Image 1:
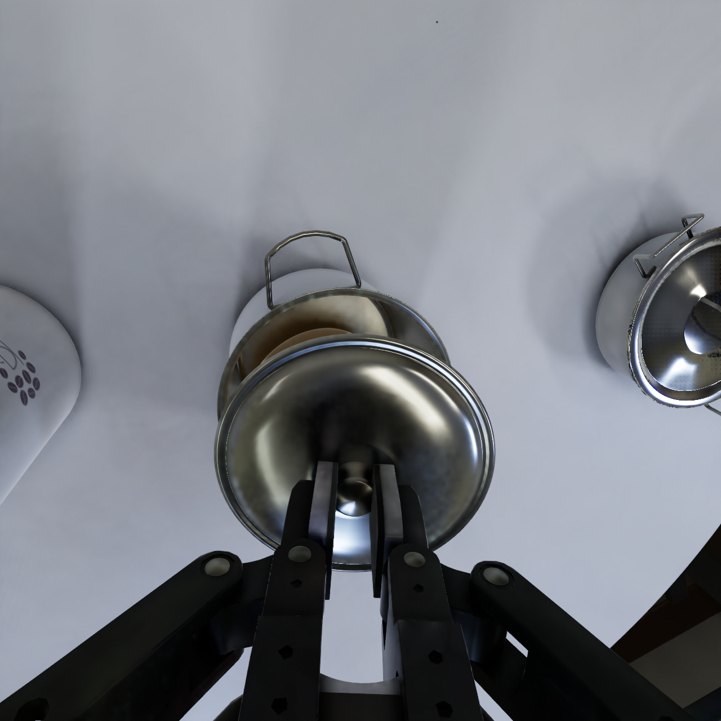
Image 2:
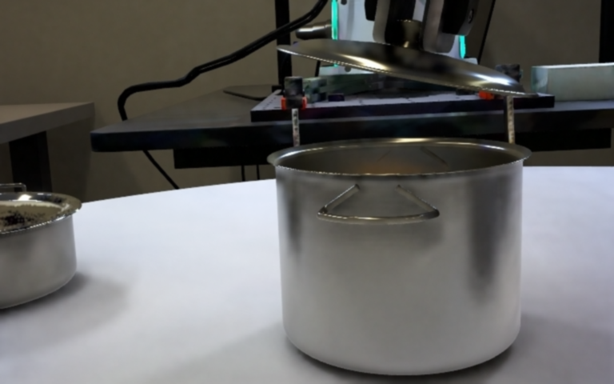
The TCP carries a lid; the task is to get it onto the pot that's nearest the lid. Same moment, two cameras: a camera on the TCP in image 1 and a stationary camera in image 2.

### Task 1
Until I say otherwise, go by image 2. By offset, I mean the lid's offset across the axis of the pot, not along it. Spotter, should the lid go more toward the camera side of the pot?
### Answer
Yes

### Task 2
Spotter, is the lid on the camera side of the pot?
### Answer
No

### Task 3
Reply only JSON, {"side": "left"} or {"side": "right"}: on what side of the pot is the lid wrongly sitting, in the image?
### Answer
{"side": "right"}

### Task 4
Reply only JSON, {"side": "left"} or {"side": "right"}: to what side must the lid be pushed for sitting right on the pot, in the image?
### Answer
{"side": "left"}

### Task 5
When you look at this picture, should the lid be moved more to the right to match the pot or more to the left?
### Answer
left

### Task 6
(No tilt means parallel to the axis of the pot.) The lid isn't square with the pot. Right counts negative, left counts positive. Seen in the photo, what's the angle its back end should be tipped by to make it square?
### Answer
12°
